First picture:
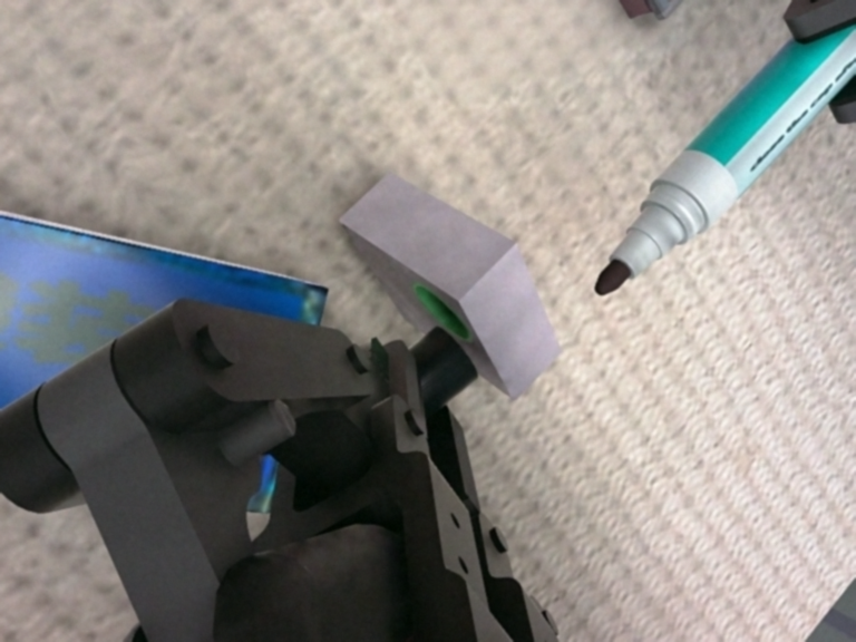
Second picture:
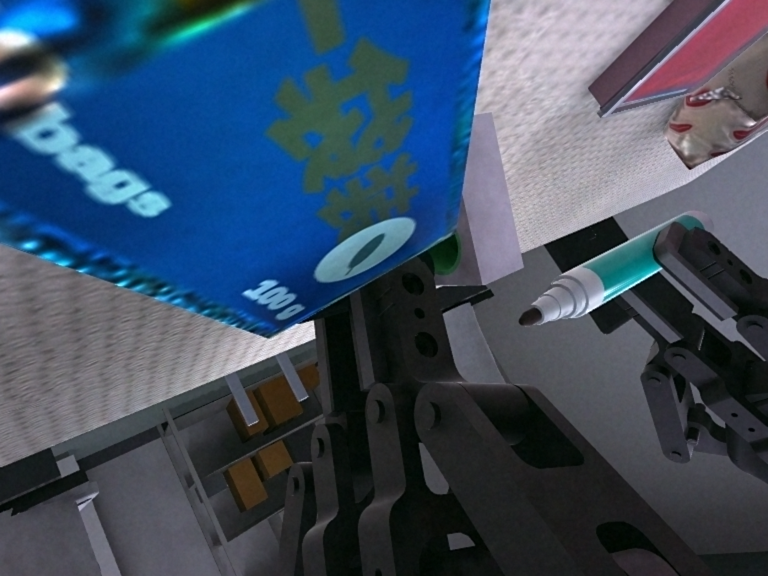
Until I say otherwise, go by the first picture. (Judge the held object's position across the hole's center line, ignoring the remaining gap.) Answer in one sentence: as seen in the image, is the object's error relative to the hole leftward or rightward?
Its error is rightward.
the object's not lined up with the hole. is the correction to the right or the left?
to the left
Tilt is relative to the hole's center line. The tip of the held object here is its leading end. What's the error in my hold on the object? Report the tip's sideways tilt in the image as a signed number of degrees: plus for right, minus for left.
7°
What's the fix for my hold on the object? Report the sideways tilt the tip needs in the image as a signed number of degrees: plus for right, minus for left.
-7°
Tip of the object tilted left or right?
Right
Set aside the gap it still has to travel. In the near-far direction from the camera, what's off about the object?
It's too far from the camera.
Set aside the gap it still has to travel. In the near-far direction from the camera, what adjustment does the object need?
Move it nearer the camera.
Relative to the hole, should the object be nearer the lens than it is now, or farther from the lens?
Nearer
